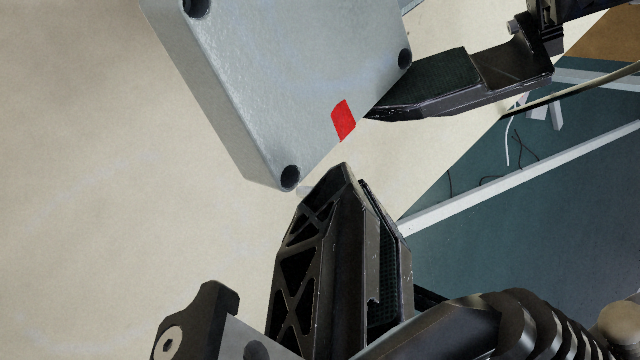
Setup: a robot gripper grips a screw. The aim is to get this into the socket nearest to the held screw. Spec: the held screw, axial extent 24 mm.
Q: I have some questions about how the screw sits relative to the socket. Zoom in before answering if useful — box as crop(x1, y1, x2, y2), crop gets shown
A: crop(230, 140, 330, 240)
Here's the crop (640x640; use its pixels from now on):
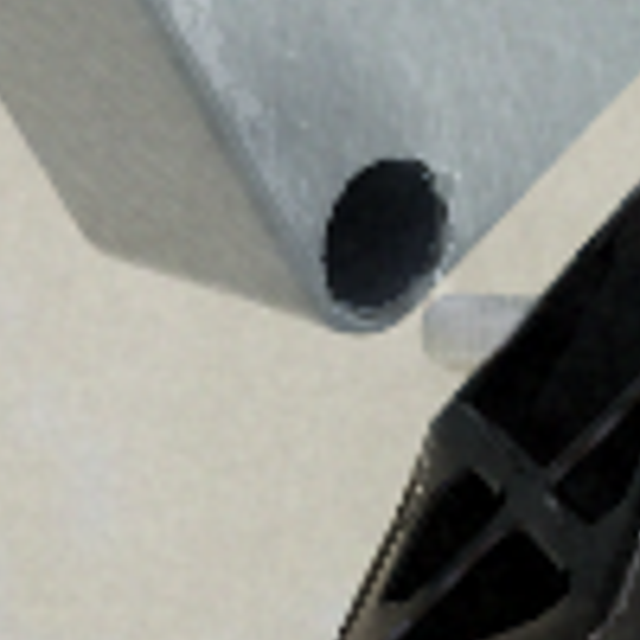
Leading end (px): x=439, y=330
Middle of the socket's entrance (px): x=384, y=236
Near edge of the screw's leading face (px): x=413, y=321
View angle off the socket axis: 46°
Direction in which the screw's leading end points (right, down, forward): [-0.79, -0.05, 0.62]
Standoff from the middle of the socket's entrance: 1.6 mm
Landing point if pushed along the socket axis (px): x=417, y=322
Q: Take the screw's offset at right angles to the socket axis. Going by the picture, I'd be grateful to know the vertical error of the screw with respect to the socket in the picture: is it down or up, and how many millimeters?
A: Down, 3.6 mm
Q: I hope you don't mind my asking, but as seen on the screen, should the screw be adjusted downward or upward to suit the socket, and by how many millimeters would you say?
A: Upward, 3.6 mm
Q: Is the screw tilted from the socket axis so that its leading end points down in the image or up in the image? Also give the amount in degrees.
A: 12° down
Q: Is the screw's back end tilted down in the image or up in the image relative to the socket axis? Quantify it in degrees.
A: 12° up
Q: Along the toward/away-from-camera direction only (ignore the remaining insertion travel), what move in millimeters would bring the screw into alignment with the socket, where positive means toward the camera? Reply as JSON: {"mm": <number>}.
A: {"mm": 4.6}
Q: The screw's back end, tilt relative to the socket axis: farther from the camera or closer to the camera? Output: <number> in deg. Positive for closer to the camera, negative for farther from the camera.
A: -1
